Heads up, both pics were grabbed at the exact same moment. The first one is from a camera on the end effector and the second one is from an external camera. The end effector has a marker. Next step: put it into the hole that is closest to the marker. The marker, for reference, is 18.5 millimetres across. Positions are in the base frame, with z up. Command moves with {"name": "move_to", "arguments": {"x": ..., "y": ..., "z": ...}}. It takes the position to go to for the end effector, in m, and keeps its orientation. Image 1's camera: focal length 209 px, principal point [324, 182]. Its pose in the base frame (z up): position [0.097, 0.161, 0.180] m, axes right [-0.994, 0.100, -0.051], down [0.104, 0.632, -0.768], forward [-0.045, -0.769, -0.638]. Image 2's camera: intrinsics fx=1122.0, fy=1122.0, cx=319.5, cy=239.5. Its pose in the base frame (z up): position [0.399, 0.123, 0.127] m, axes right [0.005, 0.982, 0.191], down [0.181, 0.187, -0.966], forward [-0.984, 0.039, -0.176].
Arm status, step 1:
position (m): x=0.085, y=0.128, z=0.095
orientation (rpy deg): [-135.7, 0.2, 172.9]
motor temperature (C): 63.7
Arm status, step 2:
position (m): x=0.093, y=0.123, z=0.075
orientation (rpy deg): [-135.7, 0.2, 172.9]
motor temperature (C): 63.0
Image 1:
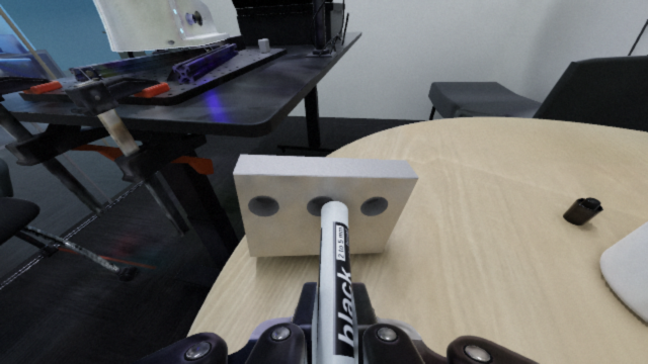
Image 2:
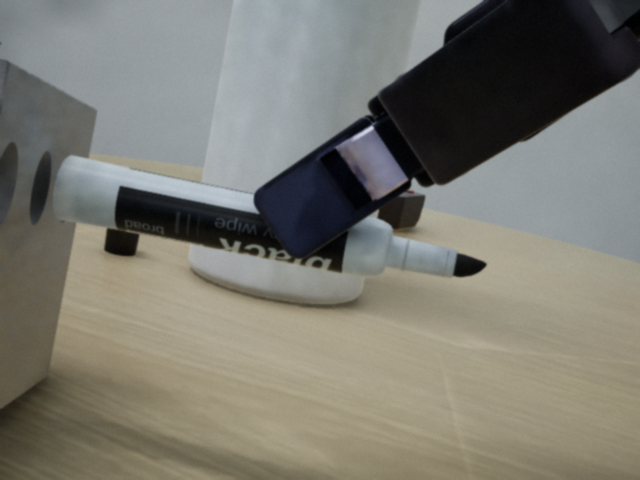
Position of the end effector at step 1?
x=0.085, y=0.128, z=0.095

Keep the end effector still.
{"name": "move_to", "arguments": {"x": 0.093, "y": 0.123, "z": 0.075}}

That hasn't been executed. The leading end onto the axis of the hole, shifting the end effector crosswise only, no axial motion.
{"name": "move_to", "arguments": {"x": 0.102, "y": 0.123, "z": 0.075}}
